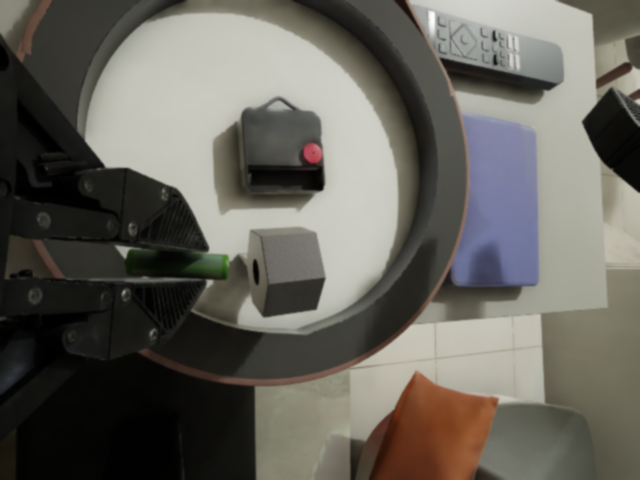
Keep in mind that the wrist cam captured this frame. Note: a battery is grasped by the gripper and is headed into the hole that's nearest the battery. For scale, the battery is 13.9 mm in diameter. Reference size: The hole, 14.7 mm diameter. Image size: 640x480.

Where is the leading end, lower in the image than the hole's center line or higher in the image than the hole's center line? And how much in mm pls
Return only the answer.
higher, 4.0 mm
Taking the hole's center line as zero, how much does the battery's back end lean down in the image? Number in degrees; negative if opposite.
-9
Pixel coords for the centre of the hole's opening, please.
[255, 272]
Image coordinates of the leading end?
[228, 267]
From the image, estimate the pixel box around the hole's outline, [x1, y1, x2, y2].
[252, 258, 259, 285]
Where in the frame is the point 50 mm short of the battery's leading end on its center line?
[126, 262]
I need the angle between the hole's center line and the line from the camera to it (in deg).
78°
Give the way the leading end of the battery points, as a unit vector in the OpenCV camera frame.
[0.96, 0.07, 0.26]
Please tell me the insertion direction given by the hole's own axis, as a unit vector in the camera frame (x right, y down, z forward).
[0.92, -0.07, 0.38]
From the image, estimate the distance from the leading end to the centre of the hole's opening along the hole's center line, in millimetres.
14.7 mm
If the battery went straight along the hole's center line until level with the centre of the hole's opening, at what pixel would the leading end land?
[255, 264]
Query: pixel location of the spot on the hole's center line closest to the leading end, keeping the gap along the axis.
[228, 274]
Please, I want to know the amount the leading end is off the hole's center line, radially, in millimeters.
4.0 mm
